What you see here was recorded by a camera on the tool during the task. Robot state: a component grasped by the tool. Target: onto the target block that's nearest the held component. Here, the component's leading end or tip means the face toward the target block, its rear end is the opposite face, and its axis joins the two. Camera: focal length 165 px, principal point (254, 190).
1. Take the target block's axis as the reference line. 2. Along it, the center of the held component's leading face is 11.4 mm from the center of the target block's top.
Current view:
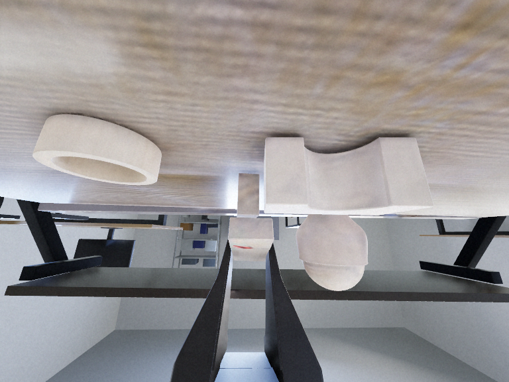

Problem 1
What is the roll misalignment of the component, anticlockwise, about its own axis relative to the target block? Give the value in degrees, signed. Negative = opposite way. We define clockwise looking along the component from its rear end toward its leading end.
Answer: 4
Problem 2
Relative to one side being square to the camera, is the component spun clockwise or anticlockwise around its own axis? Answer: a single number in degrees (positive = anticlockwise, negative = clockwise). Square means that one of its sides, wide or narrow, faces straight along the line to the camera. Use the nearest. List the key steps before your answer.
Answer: Across its leading end, its midline runs from (232, 232) to (267, 234)
Square to the camera, that would run from (232, 232) to (267, 234)
So it's rolled about 0°
Answer: 0
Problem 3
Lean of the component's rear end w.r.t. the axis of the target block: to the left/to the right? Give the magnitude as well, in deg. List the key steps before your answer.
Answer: Leading end at (250, 233)
10 mm back along its center line: (249, 245)
If it were straight, that would be at (249, 246)
The difference has a component of 0.2 px to the left
At about 1.26 px/mm, that's 0.2 / 1.26 = 0.2 mm
Its rear end leans asin(0.2 / 10) = 1° that way, so its leading end points to the right
Answer: 1° left
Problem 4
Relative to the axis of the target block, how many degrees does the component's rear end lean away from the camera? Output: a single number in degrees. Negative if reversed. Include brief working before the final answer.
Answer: If it were straight, the component would be seen about 90° from end-on
It's seen about 70° from end-on
Its rear end leans 90 - 70 = 20° nearer to the camera, so its leading end points further from the camera
Answer: -20
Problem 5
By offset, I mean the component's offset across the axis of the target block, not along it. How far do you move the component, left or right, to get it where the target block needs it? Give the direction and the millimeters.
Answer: 3.8 mm left
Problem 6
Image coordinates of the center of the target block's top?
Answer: (245, 219)
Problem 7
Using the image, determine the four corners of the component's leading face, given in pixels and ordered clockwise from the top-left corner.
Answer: (229, 216), (272, 218), (264, 245), (234, 244)
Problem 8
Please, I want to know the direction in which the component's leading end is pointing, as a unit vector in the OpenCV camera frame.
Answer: [0.02, -0.82, 0.57]
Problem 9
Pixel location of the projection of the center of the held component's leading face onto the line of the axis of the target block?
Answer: (245, 233)
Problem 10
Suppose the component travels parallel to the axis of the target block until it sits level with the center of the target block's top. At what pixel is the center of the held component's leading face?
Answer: (250, 219)
